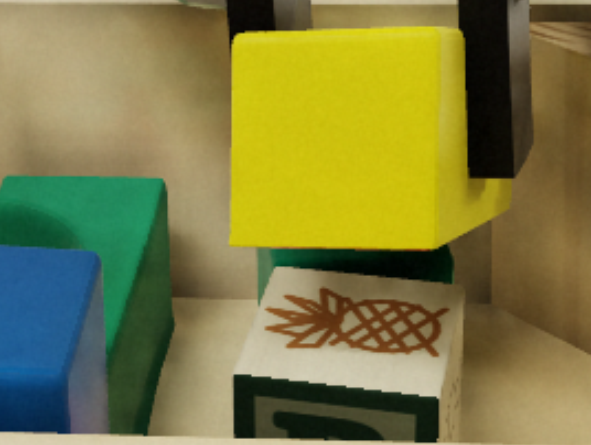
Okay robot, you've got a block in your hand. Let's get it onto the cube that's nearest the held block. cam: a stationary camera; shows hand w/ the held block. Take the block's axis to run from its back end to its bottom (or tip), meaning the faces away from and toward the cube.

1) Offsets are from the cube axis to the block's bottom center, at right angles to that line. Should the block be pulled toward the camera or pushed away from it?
pulled
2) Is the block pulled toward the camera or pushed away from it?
pushed
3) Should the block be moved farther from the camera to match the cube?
No
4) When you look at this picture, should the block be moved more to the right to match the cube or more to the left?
left
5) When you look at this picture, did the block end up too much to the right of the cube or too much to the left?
right
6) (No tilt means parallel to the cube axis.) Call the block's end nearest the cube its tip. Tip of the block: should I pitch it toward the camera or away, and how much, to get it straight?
Away, 24°
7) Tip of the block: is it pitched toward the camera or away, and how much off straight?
Toward, 24°
